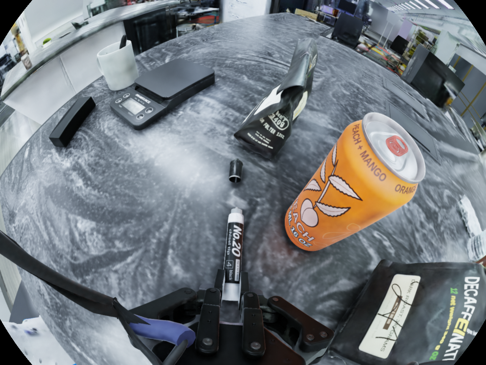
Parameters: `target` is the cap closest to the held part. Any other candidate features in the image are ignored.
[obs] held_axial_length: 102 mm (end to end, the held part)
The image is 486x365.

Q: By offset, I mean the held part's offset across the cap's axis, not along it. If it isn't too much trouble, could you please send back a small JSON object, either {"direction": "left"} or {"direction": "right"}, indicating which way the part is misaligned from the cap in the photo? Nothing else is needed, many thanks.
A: {"direction": "right"}
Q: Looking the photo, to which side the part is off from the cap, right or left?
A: Right
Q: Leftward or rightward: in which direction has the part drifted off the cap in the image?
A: Rightward
